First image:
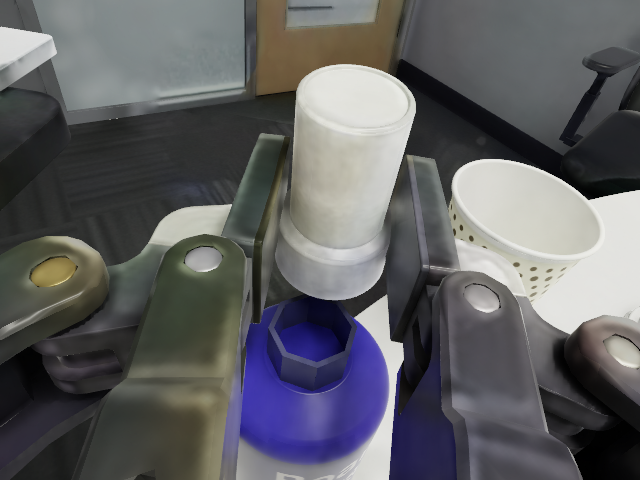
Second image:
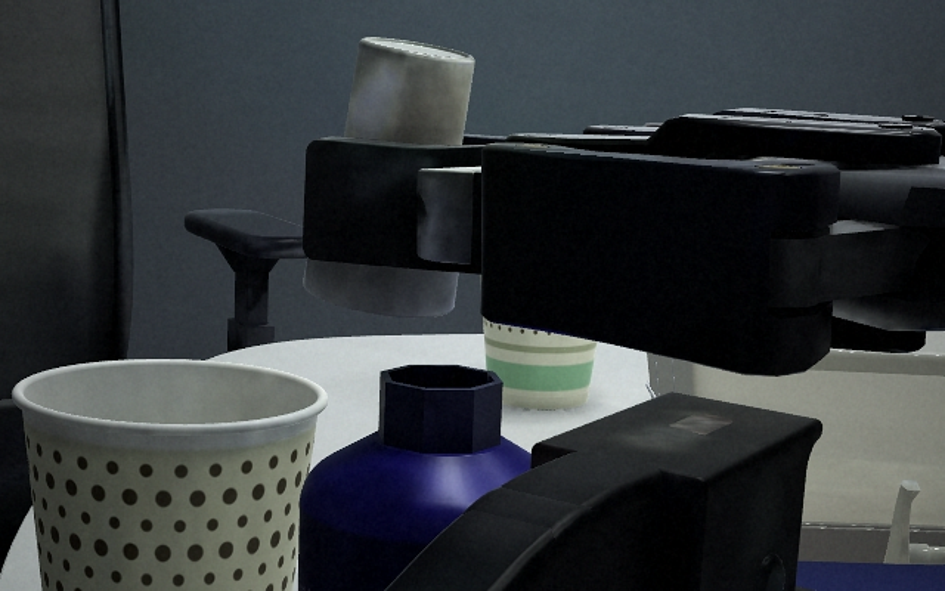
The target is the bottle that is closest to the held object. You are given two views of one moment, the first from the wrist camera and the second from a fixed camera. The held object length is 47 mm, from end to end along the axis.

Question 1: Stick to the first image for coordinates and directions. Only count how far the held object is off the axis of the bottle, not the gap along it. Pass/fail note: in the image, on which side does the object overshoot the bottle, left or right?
Right

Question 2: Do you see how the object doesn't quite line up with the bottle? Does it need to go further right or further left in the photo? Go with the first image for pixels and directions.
It needs to go further left.

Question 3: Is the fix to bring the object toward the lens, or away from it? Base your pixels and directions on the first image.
Toward the lens, 14 mm.

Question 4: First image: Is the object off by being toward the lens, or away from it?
Away from the lens, 14 mm.

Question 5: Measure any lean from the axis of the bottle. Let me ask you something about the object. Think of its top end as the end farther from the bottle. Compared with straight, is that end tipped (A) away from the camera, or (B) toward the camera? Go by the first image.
B

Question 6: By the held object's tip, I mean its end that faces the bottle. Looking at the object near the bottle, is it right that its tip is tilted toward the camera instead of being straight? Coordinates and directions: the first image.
No

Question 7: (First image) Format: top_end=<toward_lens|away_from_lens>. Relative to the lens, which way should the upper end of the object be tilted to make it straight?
top_end=away_from_lens
